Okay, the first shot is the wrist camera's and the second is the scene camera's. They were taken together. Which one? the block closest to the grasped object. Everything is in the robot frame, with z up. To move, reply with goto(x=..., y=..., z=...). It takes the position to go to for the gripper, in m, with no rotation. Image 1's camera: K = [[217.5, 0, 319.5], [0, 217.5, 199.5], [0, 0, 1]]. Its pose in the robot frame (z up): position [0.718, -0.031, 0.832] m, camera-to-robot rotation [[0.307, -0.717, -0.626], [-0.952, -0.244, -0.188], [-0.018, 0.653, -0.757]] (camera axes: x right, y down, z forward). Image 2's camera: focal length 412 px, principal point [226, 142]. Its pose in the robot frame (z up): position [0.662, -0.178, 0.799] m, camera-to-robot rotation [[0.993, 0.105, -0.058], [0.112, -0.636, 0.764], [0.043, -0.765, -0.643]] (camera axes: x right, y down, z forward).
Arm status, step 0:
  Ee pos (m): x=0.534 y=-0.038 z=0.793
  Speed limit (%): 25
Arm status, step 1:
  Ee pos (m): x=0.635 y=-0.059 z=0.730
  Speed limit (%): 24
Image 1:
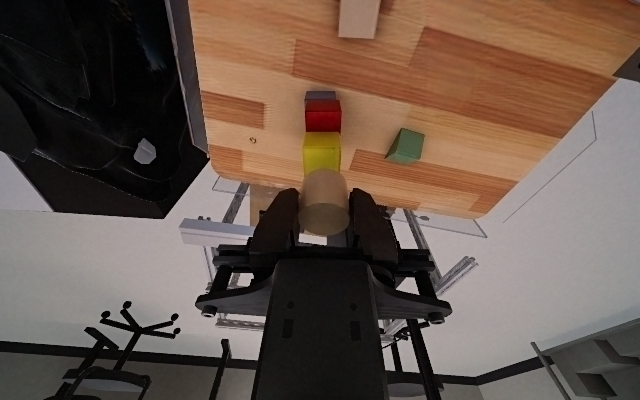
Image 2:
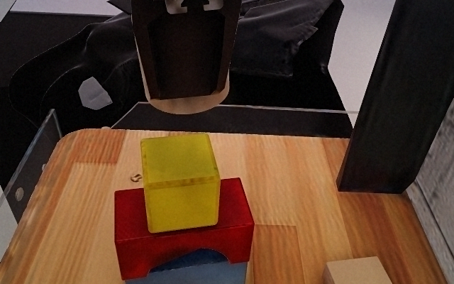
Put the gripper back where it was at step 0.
goto(x=0.534, y=-0.038, z=0.793)
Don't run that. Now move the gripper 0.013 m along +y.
goto(x=0.635, y=-0.046, z=0.730)
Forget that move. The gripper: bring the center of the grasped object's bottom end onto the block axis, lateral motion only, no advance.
goto(x=0.631, y=-0.058, z=0.730)
